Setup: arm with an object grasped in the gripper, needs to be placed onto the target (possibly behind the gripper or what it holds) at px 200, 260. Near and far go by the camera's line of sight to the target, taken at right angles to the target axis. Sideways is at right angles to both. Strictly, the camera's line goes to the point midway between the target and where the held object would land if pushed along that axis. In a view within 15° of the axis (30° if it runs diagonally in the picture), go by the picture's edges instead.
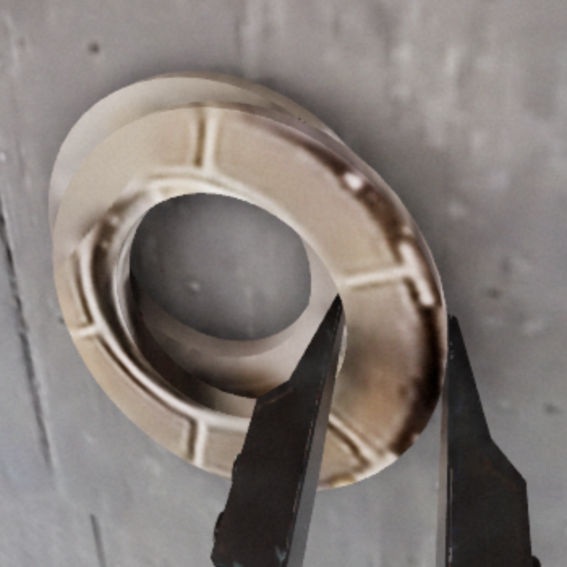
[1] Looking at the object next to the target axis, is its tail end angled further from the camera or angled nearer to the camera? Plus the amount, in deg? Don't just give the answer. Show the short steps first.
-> If it were straight, the object would be seen about 42° from end-on
It's seen about 39° from end-on
Its tail end leans 42 - 39 = 3° nearer to the camera, so its leading end points further from the camera
=> 3 deg nearer
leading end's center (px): (231, 294)
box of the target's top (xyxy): [47, 76, 399, 421]
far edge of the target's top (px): (130, 367)
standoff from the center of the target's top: 4.9 mm
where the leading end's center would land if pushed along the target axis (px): (237, 283)
